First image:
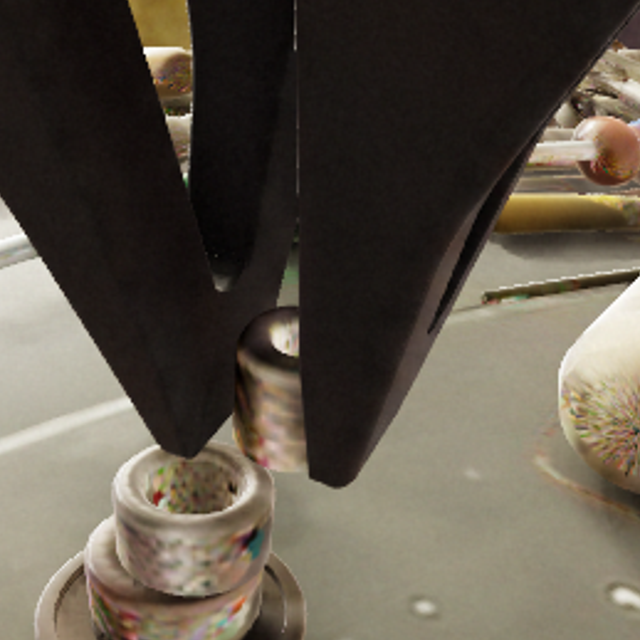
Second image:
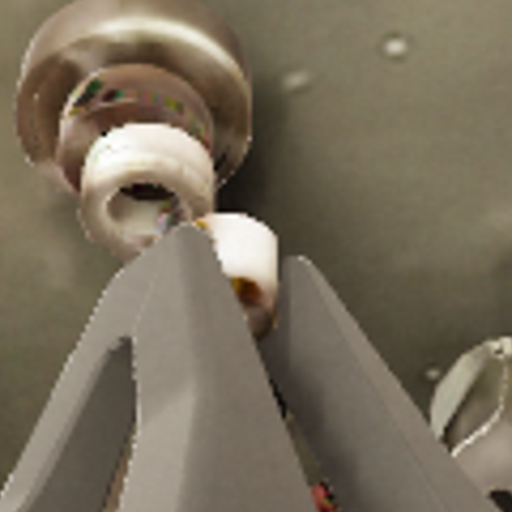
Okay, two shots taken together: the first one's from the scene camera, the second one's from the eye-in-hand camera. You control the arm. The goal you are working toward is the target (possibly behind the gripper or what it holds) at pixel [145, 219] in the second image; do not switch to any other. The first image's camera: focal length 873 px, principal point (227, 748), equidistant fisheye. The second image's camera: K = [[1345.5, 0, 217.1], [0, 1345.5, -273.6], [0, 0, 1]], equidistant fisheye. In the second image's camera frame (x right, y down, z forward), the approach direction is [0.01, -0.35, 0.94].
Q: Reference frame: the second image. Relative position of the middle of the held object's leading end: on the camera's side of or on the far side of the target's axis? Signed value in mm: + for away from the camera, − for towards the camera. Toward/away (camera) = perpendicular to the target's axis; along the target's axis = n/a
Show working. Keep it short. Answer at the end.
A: The second image: leading end at (228, 239), target at (145, 219)
The first image: leading end at (290, 436), target at (193, 479)
Let g be the gap along the axis, d the offset away from the second image's camera, and s the offset to the right in the second image
s ≈ 9.5 mm
In the second image it looks 1.6 mm out along the axis: 0.66 g + 0.75 d - 0.03 s = 1.6
In the first image it looks 4.1 mm out along the axis: 0.81 g - 0.58 d + 0.08 s = 4.1
Solving: g = 3.6 mm, d = -0.7 mm
Answer: -0.7
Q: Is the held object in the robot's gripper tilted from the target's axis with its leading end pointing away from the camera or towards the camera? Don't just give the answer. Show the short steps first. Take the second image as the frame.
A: Leading end at (228, 239)
10 mm back along its center line: (223, 310)
If it were straight, that would be at (227, 300)
The difference has a component of 11.2 px away from the camera
At about 6.35 px/mm, that's 11.2 / 6.35 = 1.8 mm
Its back end leans asin(1.8 / 10) = 10° that way, so its leading end points towards the camera
Answer: towards
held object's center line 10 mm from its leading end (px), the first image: (297, 356)
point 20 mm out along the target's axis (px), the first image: (192, 290)
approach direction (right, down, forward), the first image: [-0.02, 0.60, 0.80]
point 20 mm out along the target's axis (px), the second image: (136, 342)
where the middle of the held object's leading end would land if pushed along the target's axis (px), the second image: (228, 219)
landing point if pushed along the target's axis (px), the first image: (288, 467)
